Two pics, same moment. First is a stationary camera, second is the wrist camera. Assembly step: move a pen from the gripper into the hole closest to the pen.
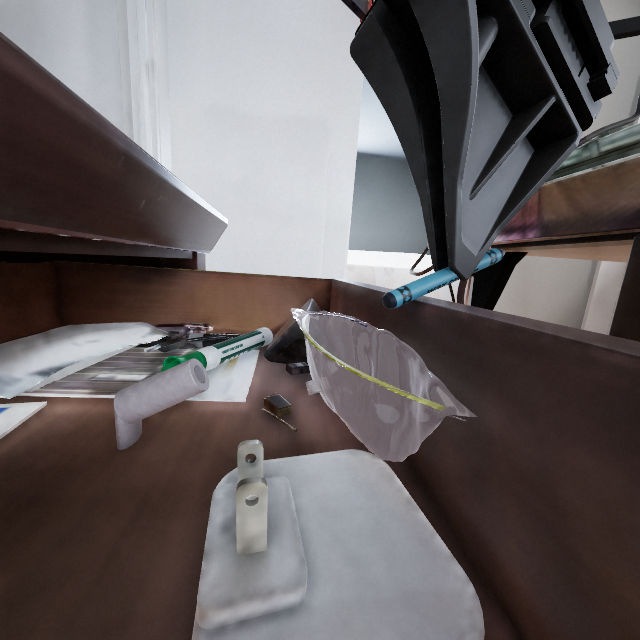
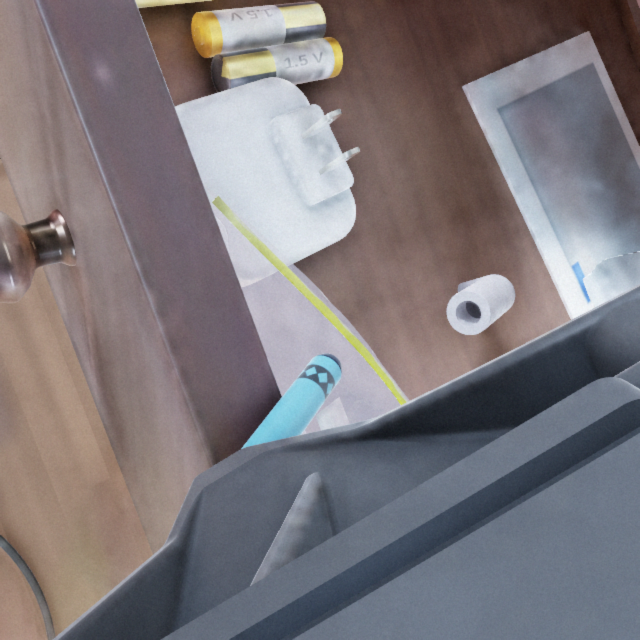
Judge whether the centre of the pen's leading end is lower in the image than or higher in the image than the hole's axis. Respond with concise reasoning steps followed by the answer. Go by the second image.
Leading end at (331, 362), hole at (468, 313)
Gap along the axis ≈ 88.6 mm
Pushed straight in, it lands at (452, 291)
Its miss has a component of 20.0 px up in the image
Scale that way ≈ 2.81 px/mm
Offset = 20.0 / 2.81 = 7.1 mm
So: Higher
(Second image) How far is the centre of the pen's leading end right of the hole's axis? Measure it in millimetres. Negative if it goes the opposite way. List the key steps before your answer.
Leading end at (331, 362), hole at (468, 313)
Gap along the axis ≈ 88.6 mm
Pushed straight in, it lands at (452, 291)
Its miss has a component of 16.5 px left
Scale that way ≈ 2.82 px/mm
Offset = 16.5 / 2.82 = 5.9 mm
So: -5.9
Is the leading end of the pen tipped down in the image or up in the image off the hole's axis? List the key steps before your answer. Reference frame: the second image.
Leading end at (331, 362)
20 mm back along its center line: (290, 416)
If it were straight, that would be at (284, 389)
The difference has a component of 28.8 px down in the image
At about 4.49 px/mm, that's 28.8 / 4.49 = 6.4 mm
Its tail end leans asin(6.4 / 20) = 19° that way, so its leading end points up in the image
So: Up
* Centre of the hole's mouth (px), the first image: (200, 374)
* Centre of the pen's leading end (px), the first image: (385, 302)
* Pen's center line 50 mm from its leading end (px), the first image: (462, 269)
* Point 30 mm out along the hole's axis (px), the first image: (261, 347)
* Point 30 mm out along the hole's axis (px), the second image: (438, 334)
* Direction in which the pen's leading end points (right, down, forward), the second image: [0.44, -0.53, 0.73]
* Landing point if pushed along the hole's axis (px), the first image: (196, 387)
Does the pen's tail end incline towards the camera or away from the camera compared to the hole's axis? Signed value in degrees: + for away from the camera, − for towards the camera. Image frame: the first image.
19
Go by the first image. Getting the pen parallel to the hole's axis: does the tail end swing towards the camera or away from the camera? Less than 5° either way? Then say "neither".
Towards
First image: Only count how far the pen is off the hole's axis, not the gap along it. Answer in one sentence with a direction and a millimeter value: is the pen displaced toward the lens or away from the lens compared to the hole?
It is displaced 8.0 mm toward the lens.
